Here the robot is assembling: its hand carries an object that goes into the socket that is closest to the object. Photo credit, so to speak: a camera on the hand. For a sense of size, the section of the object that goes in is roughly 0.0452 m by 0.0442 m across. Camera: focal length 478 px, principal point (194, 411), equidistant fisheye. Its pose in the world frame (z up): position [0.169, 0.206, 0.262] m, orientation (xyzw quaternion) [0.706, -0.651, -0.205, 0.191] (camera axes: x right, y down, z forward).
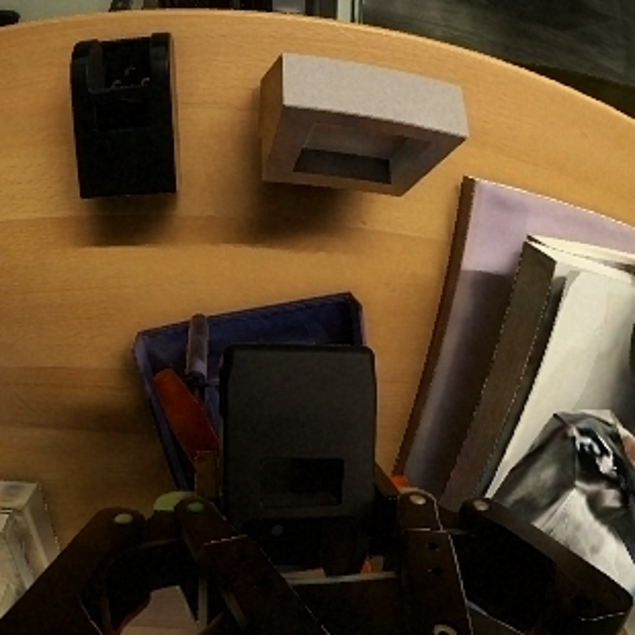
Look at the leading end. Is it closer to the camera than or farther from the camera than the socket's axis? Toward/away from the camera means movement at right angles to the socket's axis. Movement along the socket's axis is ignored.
Closer
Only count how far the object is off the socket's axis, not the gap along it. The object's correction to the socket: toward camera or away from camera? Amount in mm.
Away from camera, 25.3 mm.
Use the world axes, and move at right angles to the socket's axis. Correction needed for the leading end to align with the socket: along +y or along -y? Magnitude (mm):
30.8 mm -y
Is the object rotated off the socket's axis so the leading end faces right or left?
Left
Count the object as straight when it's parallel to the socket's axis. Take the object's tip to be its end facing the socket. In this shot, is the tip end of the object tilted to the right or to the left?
It's tilted to the left.
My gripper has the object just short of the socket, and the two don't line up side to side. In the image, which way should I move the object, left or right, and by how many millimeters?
Right, 25.0 mm
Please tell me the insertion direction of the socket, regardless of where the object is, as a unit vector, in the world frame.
[0.88, 0.04, -0.47]
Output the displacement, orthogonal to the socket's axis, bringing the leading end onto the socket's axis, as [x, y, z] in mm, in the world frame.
[-7.3, -30.8, -16.2]
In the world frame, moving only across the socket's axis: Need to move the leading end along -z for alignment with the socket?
Yes
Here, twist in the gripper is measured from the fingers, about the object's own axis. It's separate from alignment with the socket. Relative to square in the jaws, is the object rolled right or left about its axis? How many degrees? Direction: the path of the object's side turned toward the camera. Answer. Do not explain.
1° left
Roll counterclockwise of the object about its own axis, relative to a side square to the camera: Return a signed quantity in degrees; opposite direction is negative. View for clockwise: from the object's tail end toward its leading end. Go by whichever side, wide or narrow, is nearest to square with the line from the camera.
-10
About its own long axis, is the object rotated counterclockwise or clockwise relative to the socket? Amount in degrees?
0°
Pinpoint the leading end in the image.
(289, 349)
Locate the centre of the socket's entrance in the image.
(357, 156)
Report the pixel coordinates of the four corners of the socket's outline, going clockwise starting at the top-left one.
(313, 122), (433, 142), (391, 184), (291, 171)
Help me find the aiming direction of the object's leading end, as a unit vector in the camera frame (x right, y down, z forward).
[0.00, -1.00, -0.04]
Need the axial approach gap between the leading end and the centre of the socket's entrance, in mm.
81.9
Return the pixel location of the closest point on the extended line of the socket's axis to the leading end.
(359, 357)
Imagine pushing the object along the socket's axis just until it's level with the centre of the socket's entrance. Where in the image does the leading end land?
(291, 125)
